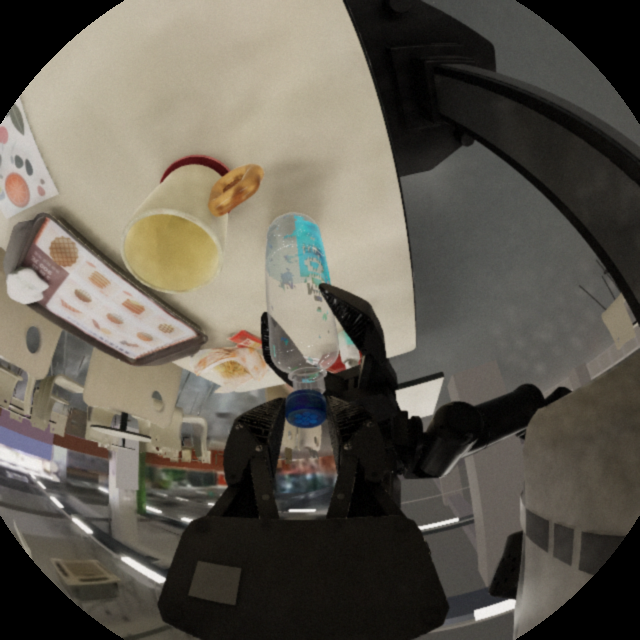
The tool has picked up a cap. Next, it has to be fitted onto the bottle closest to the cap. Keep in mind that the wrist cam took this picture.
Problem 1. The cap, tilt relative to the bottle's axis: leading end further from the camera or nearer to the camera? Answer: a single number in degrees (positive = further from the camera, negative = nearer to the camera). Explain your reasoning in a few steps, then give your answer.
If it were straight, the cap would be seen about 75° from end-on
It's seen about 53° from end-on
Its back end leans 75 - 53 = 22° nearer to the camera, so its leading end points further from the camera
Final answer: 22
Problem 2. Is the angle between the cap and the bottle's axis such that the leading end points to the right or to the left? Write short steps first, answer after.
Leading end at [305, 401]
10 mm back along its center line: [305, 411]
If it were straight, that would be at [307, 413]
The difference has a component of 1.1 px to the left
At about 1.32 px/mm, that's 1.1 / 1.32 = 0.8 mm
Its back end leans asin(0.8 / 10) = 5° that way, so its leading end points to the right
Final answer: Right
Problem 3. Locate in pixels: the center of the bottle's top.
[309, 392]
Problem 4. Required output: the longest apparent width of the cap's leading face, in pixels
40
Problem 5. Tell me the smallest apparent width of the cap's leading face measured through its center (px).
24
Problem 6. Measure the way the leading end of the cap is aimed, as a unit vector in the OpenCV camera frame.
[-0.04, -0.57, 0.82]
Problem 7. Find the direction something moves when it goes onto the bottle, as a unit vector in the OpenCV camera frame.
[-0.13, -0.83, 0.54]
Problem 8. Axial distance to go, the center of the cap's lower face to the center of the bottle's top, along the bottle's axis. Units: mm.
7.8 mm
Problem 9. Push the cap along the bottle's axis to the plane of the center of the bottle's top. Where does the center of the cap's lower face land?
[304, 391]
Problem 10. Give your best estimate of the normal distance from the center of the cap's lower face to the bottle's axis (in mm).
5.1
